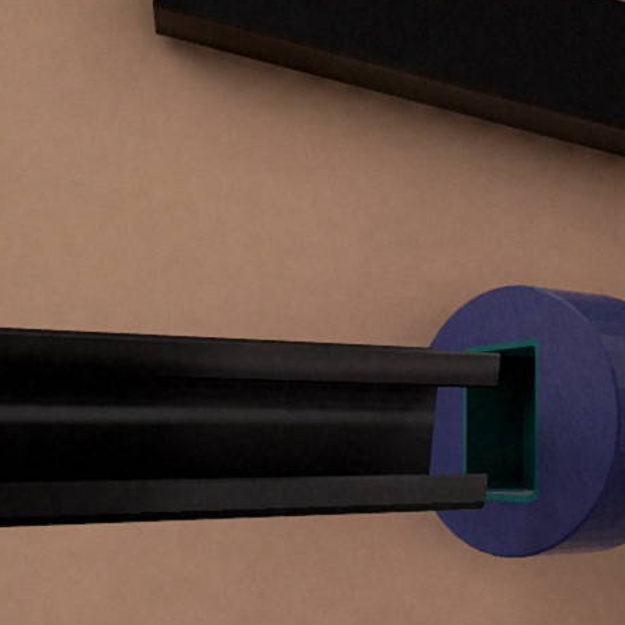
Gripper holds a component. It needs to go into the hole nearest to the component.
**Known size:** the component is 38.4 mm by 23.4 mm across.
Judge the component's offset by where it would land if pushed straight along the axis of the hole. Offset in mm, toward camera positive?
10 mm
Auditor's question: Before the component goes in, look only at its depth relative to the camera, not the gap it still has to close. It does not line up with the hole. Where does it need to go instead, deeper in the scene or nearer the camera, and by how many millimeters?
Deeper in the scene, 10 mm
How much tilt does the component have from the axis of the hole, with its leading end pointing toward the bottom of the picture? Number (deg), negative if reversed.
-1
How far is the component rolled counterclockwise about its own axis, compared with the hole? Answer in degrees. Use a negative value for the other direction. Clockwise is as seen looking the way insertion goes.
-9
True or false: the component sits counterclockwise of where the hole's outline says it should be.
False.
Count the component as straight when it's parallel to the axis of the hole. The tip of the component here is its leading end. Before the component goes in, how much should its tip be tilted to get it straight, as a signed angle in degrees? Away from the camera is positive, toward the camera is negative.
+4°
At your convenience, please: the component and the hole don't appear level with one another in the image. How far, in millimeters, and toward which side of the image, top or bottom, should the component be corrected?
Toward the top, 2 mm
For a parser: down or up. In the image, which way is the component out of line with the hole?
down
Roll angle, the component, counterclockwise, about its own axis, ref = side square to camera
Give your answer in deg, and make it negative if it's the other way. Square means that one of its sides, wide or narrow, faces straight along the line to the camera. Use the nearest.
-8
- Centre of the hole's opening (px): (499, 421)
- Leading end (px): (460, 426)
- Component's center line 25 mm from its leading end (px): (375, 426)
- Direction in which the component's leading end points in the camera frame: [0.93, 0.00, 0.36]
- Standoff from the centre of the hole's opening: 24 mm
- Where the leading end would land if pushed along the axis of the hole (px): (528, 428)
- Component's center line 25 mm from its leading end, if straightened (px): (380, 425)
